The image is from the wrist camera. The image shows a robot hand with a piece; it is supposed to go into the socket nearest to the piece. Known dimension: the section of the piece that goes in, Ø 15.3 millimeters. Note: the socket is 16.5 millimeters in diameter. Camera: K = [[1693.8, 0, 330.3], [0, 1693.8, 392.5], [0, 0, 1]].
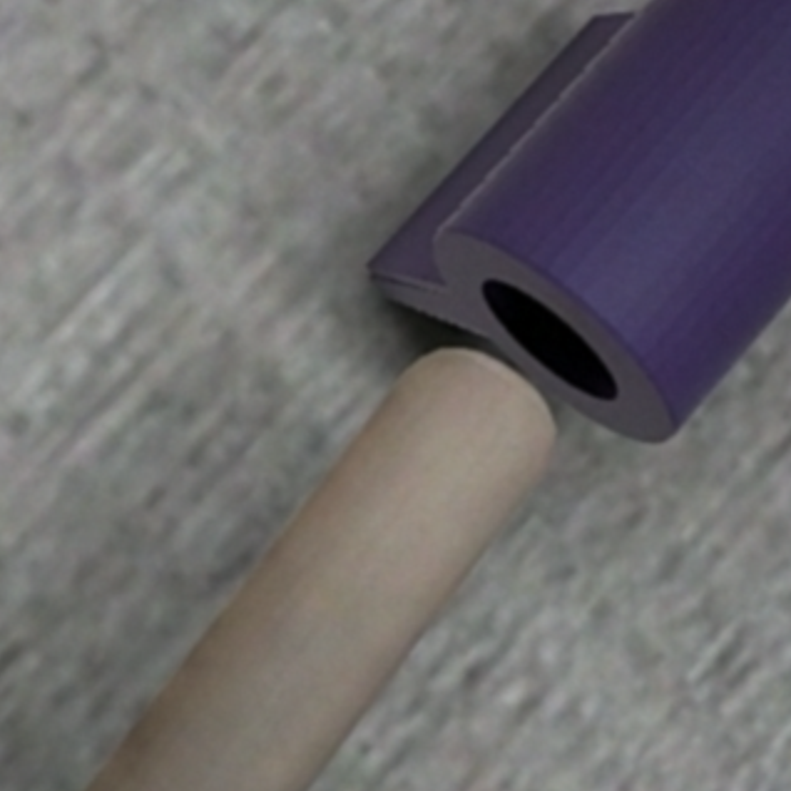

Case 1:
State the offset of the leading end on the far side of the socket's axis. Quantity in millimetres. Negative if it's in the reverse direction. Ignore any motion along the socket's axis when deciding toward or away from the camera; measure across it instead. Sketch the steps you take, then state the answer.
Leading end at (506, 379), socket at (548, 340)
Gap along the axis ≈ 7.7 mm
Pushed straight in, it lands at (562, 315)
Its miss has a component of 28.0 px closer to the camera
Scale that way ≈ 3.12 px/mm
Offset = 28.0 / 3.12 = 9.0 mm
=> -9.0

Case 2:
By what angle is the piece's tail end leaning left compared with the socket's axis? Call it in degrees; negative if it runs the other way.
-5

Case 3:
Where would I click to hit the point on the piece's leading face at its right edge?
(564, 421)

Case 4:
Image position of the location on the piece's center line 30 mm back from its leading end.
(303, 658)

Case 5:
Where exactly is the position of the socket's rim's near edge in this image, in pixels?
(565, 321)

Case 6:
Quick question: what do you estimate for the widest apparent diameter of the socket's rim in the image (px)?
176 px

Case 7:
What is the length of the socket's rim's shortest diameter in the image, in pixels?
48 px

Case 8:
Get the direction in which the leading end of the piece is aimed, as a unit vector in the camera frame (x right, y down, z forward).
[0.59, -0.79, 0.17]

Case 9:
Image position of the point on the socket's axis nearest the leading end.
(495, 401)

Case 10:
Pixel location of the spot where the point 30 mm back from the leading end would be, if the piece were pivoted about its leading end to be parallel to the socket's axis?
(278, 637)
